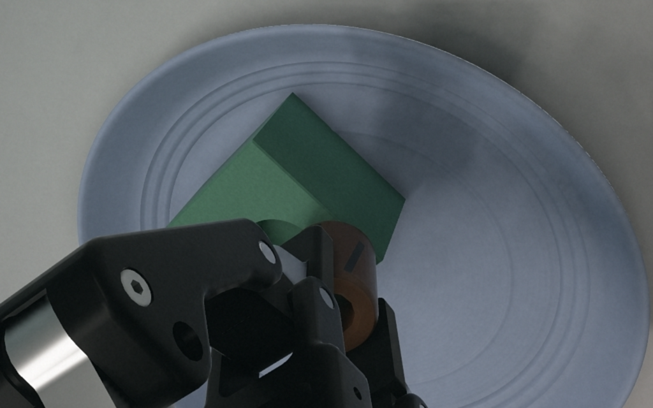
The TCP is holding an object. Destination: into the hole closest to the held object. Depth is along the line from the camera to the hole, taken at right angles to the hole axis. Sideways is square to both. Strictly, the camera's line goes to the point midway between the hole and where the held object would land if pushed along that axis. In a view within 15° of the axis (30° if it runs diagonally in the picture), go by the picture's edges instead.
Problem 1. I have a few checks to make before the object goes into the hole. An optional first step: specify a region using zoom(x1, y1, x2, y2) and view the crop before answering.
zoom(170, 28, 550, 408)
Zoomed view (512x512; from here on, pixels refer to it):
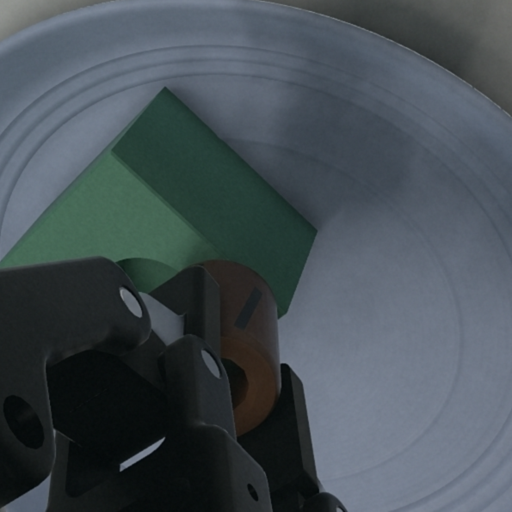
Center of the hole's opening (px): [149, 308]
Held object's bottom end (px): [218, 307]
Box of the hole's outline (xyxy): [93, 257, 206, 356]
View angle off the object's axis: 30°
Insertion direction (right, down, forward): [0.28, -0.50, 0.82]
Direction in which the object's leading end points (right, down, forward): [0.03, -0.43, 0.90]
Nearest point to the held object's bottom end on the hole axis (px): [141, 321]
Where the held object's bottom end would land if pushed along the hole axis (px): [224, 294]

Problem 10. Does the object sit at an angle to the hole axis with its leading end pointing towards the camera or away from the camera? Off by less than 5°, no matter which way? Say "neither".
Away

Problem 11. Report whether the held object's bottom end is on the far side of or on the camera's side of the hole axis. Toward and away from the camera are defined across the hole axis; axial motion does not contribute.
Camera's side

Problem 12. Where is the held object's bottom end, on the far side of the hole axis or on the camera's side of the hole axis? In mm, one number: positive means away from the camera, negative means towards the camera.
-14.2

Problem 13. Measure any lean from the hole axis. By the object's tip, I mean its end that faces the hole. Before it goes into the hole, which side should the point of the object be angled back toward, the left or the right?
It should be angled back toward the right.

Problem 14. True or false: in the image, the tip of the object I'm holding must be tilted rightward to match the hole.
True
